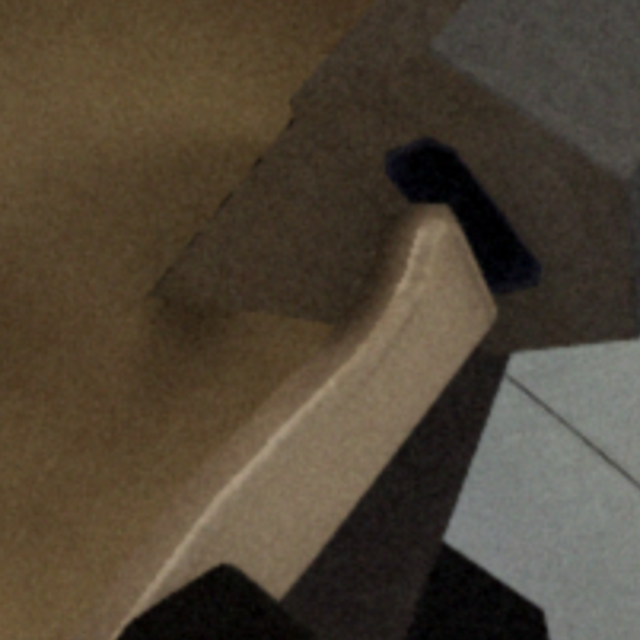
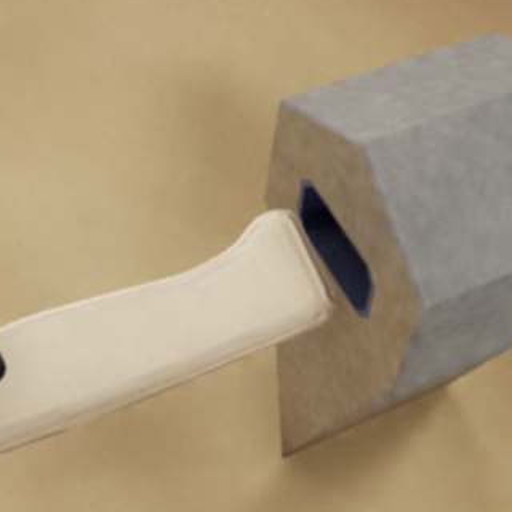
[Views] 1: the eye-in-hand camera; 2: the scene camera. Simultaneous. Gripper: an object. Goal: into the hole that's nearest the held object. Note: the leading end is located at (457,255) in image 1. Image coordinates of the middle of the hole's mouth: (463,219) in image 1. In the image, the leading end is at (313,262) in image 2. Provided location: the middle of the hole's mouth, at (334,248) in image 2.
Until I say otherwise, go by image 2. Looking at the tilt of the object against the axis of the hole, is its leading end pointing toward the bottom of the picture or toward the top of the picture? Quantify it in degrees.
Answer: 0°

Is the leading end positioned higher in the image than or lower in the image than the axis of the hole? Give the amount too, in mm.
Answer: lower, 1.1 mm

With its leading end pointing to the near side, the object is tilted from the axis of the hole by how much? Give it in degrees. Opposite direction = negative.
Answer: 4

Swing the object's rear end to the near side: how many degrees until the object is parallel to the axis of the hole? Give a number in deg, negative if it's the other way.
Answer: 4

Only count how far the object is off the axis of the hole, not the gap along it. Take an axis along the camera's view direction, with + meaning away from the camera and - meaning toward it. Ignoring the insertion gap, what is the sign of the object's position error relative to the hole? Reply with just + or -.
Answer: -

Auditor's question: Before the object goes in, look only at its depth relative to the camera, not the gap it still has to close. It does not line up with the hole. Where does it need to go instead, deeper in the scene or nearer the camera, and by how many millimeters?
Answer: Deeper in the scene, 1.7 mm

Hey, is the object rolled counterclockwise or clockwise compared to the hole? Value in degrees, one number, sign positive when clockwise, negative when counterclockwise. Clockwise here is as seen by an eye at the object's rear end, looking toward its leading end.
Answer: 17

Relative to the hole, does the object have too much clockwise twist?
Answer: Yes.
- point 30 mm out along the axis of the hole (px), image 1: (348,380)
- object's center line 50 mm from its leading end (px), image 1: (223,539)
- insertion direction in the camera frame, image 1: [0.56, -0.77, 0.30]
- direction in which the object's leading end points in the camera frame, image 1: [0.62, -0.75, 0.26]
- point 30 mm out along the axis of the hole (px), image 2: (181,306)
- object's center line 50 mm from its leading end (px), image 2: (39,367)
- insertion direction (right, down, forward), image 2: [0.86, -0.33, 0.38]
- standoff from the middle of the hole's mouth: 5.4 mm
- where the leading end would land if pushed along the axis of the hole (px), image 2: (340,252)
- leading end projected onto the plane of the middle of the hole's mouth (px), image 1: (475,228)

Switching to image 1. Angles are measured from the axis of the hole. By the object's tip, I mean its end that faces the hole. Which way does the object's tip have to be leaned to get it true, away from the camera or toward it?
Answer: Away

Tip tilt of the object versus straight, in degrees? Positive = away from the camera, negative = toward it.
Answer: -2°
